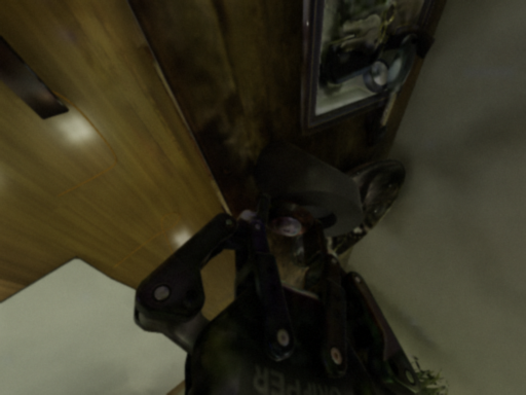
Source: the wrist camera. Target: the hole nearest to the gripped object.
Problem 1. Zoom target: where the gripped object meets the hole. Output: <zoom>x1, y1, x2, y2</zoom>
<zoom>200, 100, 360, 260</zoom>
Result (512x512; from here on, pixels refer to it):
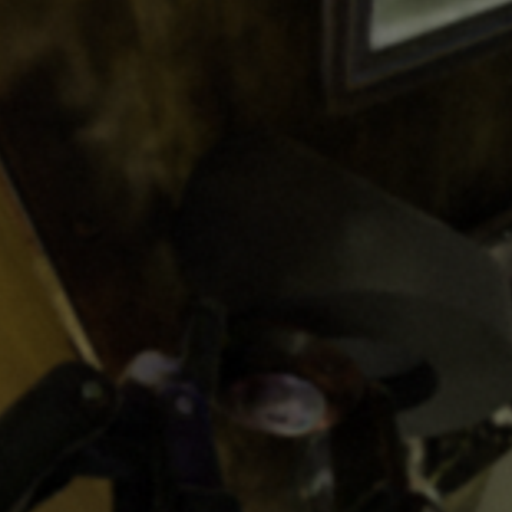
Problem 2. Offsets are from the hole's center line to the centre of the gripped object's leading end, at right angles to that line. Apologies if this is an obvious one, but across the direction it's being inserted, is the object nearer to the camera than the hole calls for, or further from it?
nearer
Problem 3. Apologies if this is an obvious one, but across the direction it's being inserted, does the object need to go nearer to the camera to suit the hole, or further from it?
further
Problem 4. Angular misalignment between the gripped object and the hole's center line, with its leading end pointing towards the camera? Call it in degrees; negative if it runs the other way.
-1.7
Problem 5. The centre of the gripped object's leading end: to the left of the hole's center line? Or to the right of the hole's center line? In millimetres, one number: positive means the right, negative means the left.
-22
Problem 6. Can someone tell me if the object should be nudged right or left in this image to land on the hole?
It should be nudged right.
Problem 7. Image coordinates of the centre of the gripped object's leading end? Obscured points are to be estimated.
[281, 341]
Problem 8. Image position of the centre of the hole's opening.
[351, 381]
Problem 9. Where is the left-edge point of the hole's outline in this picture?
[269, 373]
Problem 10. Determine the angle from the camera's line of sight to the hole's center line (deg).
61.8 degrees
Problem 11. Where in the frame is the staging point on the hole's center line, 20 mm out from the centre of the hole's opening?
[348, 439]
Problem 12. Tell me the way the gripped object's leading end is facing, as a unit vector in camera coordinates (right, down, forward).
[0.23, -0.80, 0.56]
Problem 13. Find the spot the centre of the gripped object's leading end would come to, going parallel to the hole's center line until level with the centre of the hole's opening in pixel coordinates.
[282, 335]
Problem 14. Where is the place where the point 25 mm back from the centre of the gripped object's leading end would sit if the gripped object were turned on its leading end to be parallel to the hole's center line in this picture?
[272, 420]
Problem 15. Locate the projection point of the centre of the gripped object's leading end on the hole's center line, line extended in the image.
[350, 387]
